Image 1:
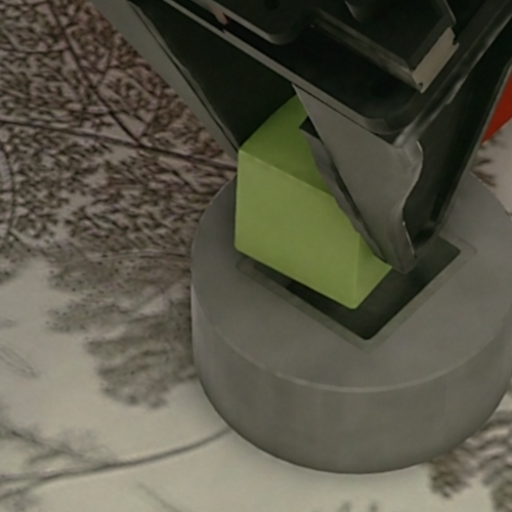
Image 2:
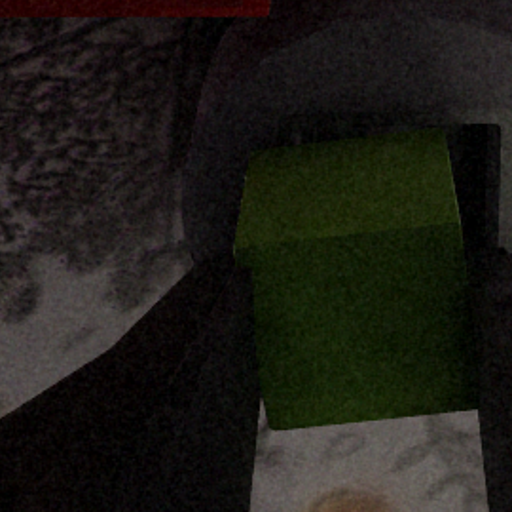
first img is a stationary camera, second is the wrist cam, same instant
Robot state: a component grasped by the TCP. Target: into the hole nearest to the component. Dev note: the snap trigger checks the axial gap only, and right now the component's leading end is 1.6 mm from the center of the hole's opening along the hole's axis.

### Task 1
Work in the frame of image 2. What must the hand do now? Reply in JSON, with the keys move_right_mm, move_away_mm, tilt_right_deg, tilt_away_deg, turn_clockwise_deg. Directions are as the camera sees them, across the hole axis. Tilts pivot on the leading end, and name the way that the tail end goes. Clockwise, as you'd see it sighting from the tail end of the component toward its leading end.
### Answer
{"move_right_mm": 5.3, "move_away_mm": 0.1, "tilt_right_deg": 0, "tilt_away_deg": 4, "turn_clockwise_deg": 6}

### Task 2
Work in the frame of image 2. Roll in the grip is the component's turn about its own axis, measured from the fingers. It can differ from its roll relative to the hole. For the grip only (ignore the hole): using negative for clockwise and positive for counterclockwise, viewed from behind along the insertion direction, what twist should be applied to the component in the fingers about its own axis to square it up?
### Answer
-7°
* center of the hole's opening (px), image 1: (356, 258)
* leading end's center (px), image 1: (332, 237)
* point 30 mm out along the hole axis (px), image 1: (359, 143)
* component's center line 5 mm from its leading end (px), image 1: (334, 217)
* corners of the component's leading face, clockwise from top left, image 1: (312, 165), (432, 225), (354, 312), (232, 249)
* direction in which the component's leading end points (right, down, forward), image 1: [-0.04, 0.66, 0.75]
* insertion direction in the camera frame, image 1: [0.00, 0.62, 0.78]
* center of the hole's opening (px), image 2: (398, 214)
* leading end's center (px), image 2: (358, 222)
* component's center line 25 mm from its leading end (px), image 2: (360, 332)
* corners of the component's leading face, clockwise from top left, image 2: (248, 148), (443, 123), (464, 293), (279, 314)
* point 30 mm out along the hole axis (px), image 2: (411, 362)
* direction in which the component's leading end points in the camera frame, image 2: [0.03, -0.37, 0.93]
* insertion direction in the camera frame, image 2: [0.02, -0.42, 0.91]
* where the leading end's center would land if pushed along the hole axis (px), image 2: (358, 215)
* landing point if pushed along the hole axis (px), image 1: (332, 243)

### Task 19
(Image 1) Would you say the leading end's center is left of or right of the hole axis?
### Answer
left

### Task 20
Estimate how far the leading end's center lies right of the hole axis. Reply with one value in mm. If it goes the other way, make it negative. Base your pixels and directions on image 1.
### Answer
-4.2
